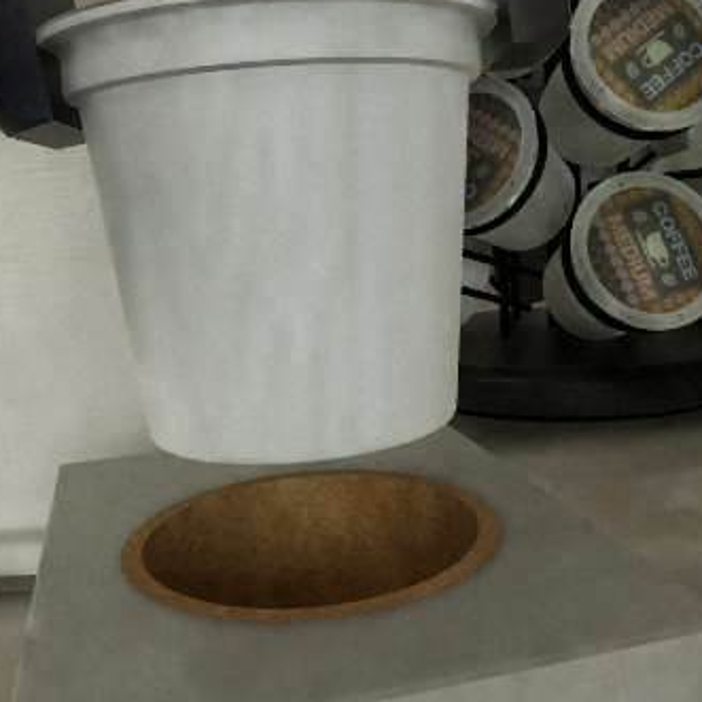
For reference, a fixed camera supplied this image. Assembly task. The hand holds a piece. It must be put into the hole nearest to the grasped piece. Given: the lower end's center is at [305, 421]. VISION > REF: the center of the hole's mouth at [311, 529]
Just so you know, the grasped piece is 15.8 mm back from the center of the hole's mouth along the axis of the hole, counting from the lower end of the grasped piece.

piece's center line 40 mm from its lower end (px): [274, 79]
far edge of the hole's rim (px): [307, 476]
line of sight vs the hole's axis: 68°
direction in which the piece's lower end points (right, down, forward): [0.07, 0.98, 0.18]
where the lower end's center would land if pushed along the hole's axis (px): [314, 543]

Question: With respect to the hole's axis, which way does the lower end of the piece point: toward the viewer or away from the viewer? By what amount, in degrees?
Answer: toward, 1°

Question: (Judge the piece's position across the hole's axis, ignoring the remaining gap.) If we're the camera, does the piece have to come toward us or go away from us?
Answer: away from us

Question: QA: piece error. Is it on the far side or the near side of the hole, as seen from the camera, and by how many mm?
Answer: Near side, 4.5 mm

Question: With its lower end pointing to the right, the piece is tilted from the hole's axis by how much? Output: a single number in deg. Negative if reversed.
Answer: 1
